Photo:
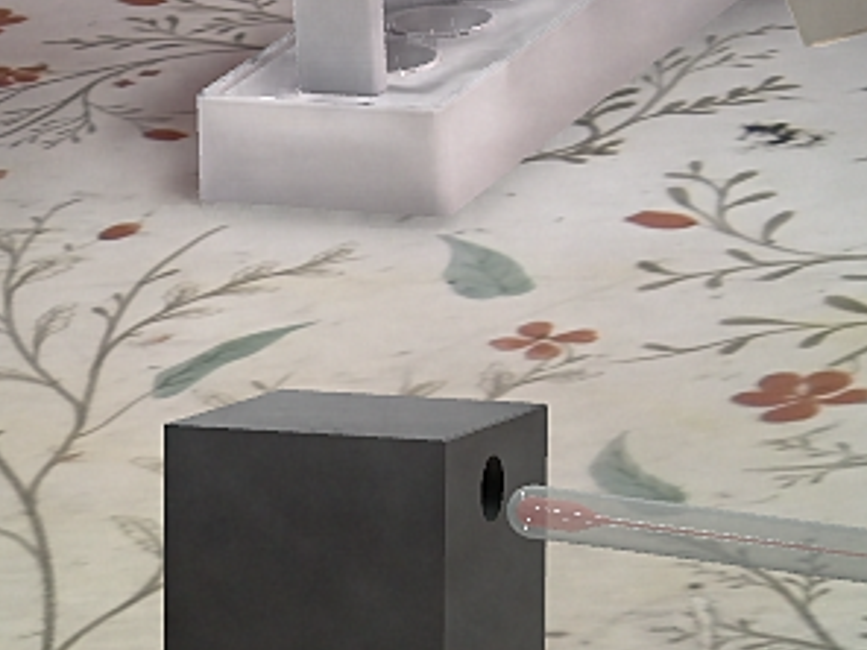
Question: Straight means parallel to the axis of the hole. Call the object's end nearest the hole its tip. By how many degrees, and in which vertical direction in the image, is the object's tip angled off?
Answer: 4° up
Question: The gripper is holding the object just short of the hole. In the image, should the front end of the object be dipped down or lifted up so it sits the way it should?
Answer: down
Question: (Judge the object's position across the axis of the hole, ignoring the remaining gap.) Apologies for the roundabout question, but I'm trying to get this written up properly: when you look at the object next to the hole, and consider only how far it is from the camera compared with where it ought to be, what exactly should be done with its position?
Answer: Move it farther from the camera
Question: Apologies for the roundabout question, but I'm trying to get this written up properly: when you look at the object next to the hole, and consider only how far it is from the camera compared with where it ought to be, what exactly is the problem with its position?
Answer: It's too close to the camera
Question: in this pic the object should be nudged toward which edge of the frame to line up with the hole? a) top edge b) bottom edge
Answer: a
